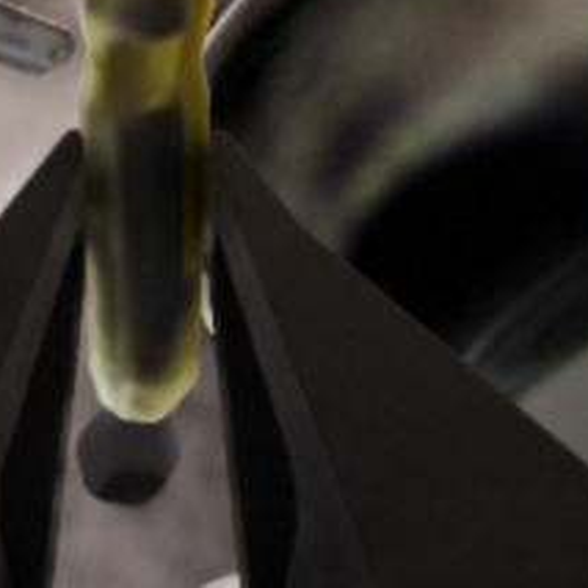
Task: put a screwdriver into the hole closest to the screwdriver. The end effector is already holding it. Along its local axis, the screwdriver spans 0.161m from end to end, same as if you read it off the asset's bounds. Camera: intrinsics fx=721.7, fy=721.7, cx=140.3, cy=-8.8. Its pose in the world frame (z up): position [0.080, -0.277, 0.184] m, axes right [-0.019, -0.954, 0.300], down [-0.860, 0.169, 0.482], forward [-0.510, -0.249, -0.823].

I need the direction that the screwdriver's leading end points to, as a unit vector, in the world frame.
[-0.99, 0.06, 0.13]
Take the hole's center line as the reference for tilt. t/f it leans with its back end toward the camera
false
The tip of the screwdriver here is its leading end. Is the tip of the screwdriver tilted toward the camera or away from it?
toward
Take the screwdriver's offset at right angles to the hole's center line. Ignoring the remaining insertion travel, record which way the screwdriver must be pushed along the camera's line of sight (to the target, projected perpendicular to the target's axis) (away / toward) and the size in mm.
Away, 10.6 mm
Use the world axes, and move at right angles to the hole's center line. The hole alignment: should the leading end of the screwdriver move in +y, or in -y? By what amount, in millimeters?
+y, 0.8 mm
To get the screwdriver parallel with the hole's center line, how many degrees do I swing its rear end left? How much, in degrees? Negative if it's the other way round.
+1
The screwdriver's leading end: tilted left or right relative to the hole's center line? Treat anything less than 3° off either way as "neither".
neither
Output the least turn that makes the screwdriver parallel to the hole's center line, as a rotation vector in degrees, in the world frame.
[0, -7, 3]
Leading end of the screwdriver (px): (143, 392)
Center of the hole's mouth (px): (128, 448)
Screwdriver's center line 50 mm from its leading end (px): (142, 168)
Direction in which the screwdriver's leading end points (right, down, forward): [0.00, 0.92, 0.38]
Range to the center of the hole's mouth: 19.3 cm
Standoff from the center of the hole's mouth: 39.8 mm
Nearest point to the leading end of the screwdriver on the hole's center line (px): (122, 340)
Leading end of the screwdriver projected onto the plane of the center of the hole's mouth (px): (147, 500)
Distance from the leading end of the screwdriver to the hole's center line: 11.2 mm
